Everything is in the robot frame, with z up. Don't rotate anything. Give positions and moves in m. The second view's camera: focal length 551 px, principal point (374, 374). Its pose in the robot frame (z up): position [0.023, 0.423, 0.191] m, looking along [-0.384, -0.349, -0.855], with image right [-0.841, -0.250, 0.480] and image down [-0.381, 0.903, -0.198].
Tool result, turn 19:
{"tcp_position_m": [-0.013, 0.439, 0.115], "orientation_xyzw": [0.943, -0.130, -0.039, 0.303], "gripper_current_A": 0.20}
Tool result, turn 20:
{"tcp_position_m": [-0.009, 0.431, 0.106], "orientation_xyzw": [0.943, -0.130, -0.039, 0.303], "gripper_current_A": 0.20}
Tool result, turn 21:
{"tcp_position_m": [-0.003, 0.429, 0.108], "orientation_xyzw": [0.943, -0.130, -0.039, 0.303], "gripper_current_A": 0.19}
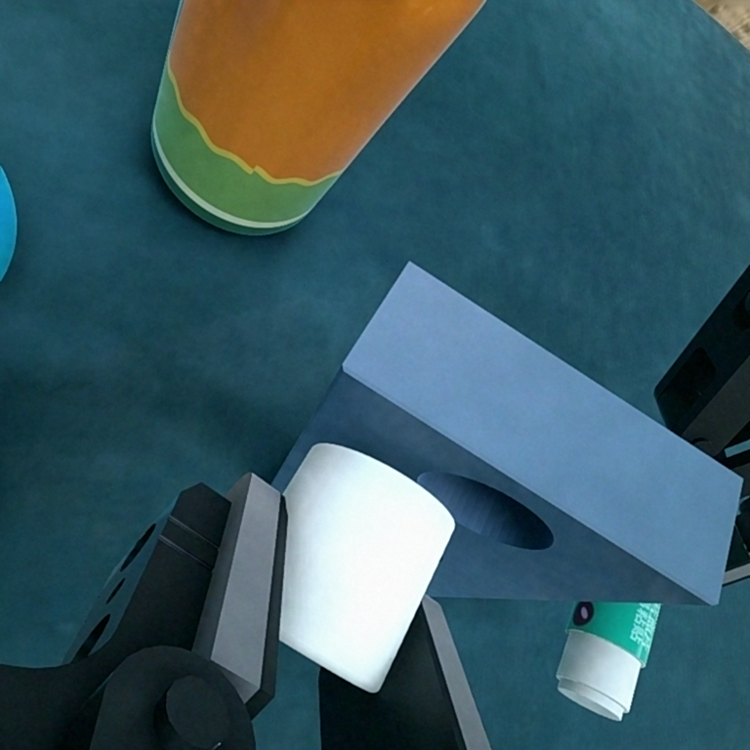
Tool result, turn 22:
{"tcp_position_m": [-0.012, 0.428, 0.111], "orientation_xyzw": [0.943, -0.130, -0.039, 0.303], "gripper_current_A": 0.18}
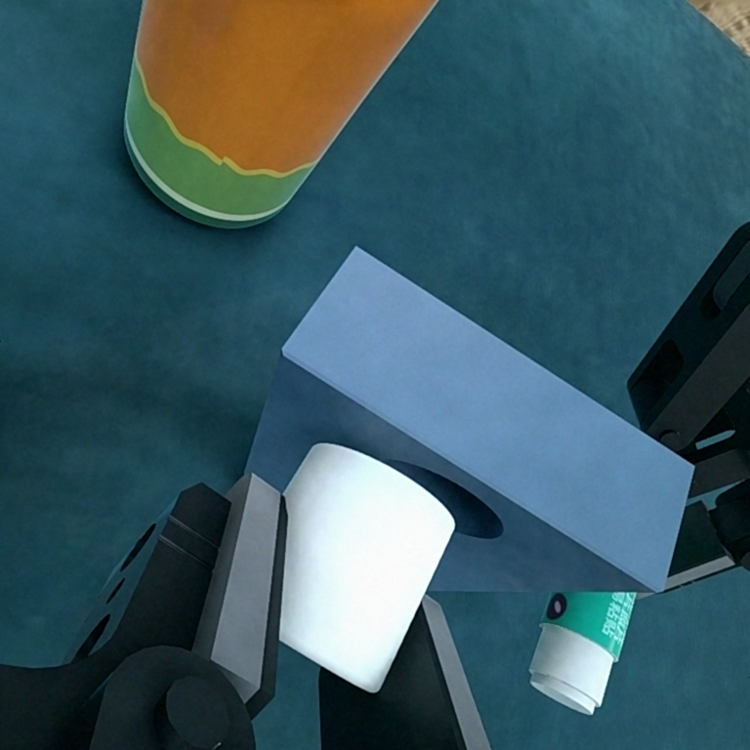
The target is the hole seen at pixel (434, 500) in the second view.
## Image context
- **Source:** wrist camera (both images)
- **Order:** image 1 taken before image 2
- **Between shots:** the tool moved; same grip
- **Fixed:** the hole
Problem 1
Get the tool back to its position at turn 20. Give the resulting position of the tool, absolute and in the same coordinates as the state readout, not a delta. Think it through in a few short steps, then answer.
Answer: Now at [-0.012, 0.428, 0.111]
Move by [0.003, 0.003, -0.005]
x: -0.012 + 0.003 = -0.009
y: 0.428 + 0.003 = 0.431
z: 0.111 - 0.005 = 0.106
Final answer: [-0.009, 0.431, 0.106]
